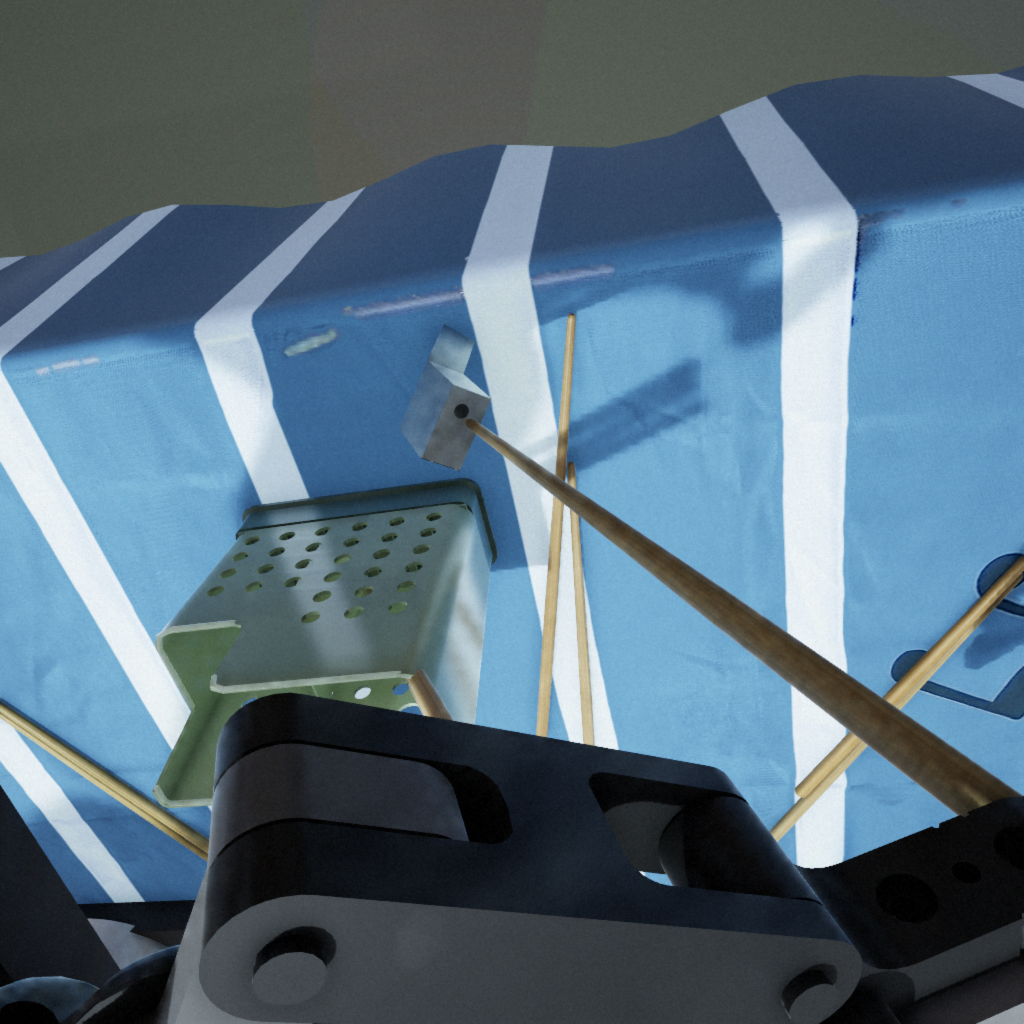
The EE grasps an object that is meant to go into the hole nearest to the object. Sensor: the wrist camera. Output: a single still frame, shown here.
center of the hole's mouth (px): (461, 411)
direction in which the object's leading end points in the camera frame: [-0.38, -0.34, 0.86]

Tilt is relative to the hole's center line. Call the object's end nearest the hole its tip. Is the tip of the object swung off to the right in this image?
No.

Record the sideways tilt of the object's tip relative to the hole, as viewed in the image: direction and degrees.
Left, 2°

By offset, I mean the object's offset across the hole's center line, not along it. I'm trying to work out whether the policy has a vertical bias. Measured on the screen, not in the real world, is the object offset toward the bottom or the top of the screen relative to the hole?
Bottom

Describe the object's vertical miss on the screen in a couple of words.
Too far down
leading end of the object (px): (468, 421)
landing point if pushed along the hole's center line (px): (466, 419)

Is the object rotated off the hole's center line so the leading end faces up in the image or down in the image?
down

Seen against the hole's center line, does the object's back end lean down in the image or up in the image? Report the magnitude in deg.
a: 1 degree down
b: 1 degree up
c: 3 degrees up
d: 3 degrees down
c
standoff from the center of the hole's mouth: 2.4 mm

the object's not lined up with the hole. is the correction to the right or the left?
to the left
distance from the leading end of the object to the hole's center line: 4.2 mm
